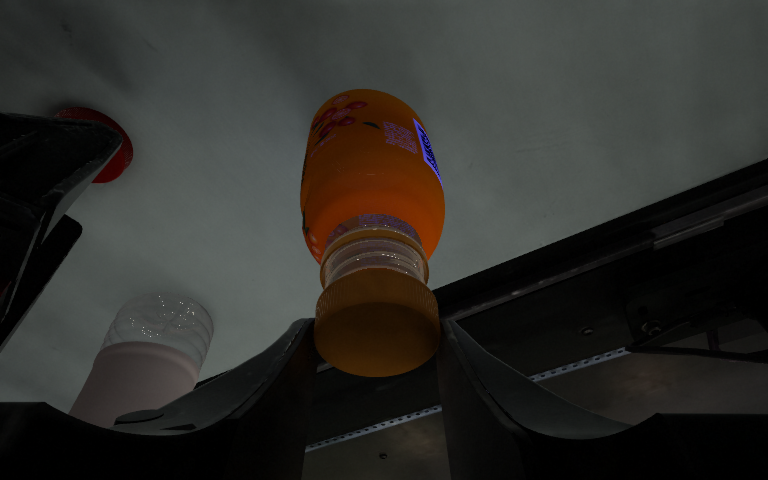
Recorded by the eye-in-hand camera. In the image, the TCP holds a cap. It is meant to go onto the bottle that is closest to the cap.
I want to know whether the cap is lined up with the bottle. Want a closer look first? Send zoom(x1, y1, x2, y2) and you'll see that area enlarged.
zoom(300, 180, 480, 360)
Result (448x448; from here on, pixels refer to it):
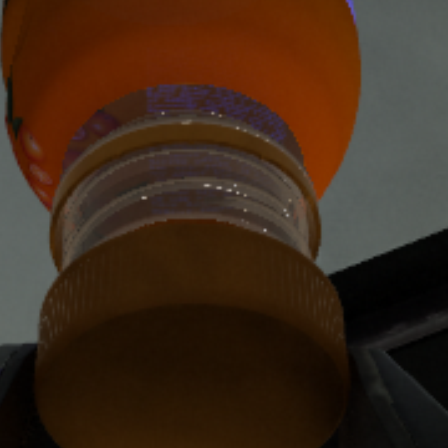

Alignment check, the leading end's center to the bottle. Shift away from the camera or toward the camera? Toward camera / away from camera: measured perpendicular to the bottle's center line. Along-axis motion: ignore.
Away

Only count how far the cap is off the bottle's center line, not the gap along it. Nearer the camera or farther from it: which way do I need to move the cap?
Farther from it.

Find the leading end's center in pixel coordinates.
(191, 331)

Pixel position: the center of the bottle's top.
(188, 299)

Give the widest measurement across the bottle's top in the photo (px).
240 px

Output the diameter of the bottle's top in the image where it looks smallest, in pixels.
161 px

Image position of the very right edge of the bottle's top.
(309, 294)

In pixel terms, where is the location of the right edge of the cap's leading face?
(342, 327)

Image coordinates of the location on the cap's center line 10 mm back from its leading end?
(192, 393)

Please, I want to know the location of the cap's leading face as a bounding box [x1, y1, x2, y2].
[39, 222, 342, 421]

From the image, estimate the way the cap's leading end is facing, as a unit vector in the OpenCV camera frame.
[-0.02, -0.65, 0.76]

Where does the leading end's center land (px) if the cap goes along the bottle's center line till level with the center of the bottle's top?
(189, 284)
